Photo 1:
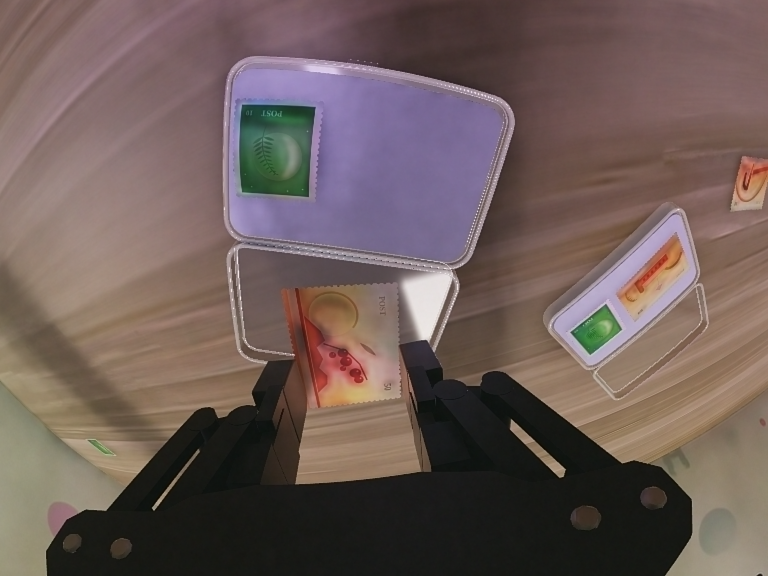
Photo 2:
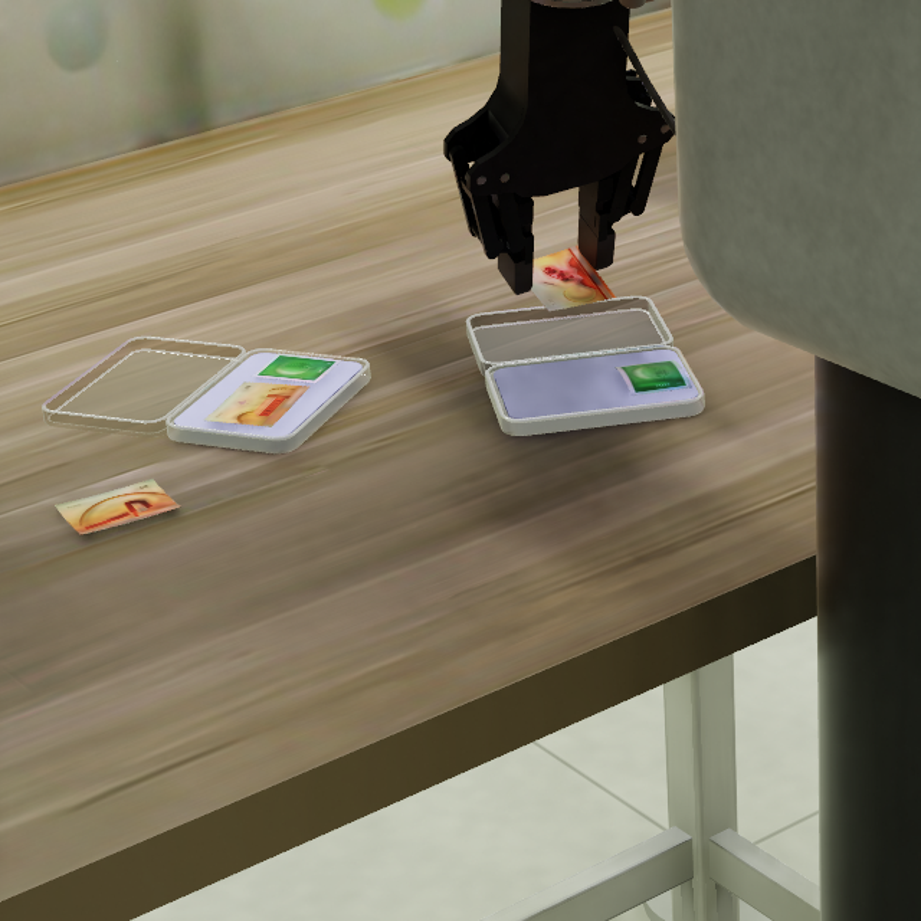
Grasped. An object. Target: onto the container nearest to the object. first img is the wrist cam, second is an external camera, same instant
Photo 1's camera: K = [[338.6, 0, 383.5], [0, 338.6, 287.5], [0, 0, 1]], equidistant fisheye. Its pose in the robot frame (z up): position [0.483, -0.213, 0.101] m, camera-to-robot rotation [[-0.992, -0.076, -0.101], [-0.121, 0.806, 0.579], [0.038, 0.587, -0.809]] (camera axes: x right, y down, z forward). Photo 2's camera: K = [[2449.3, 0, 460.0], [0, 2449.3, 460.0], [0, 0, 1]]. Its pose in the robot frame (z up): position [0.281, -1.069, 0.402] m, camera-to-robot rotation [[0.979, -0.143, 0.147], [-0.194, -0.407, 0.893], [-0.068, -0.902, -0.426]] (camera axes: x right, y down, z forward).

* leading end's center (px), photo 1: (346, 349)
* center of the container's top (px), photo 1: (346, 255)
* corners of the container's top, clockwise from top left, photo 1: (228, 52), (522, 100), (422, 381), (238, 360)
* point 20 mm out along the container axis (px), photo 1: (342, 292)
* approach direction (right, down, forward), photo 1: [-0.04, -0.59, 0.81]
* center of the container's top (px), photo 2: (580, 356)
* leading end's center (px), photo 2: (563, 281)
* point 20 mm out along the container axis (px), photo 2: (577, 311)
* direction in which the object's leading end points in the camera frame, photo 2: [0.05, 0.79, 0.62]
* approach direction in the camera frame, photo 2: [0.07, 0.90, 0.43]
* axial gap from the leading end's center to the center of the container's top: 2.83 cm
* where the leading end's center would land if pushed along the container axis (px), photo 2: (567, 344)
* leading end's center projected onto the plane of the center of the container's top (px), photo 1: (350, 290)

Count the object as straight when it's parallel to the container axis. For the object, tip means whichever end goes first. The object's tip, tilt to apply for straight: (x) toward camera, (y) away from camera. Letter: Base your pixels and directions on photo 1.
x

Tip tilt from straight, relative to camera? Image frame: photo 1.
12.8° away from the camera.

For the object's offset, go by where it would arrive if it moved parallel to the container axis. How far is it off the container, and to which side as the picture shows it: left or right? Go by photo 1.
2.4 mm to the right

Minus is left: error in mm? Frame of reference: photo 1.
2.4 mm

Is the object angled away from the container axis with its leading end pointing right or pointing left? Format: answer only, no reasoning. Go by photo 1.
left

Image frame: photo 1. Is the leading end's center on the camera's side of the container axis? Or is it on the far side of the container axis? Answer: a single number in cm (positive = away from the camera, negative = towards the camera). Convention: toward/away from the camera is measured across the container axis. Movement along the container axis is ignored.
+1.37

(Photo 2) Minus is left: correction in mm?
5.1 mm

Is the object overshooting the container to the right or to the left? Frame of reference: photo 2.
left
